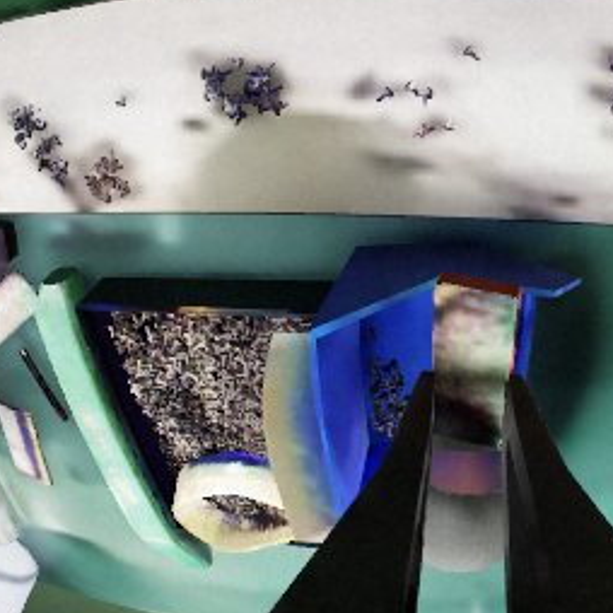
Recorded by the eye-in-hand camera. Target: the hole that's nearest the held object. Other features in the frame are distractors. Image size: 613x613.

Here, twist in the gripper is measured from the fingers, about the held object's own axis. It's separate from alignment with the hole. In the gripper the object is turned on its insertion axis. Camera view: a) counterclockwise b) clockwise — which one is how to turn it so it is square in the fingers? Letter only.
a
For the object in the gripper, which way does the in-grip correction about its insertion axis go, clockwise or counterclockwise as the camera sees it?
counterclockwise
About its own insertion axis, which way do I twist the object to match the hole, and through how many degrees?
Counterclockwise, through 17.9 degrees.
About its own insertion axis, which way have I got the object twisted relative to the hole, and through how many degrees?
Clockwise, through 17.9 degrees.
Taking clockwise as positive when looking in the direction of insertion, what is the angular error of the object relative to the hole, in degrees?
17.9°
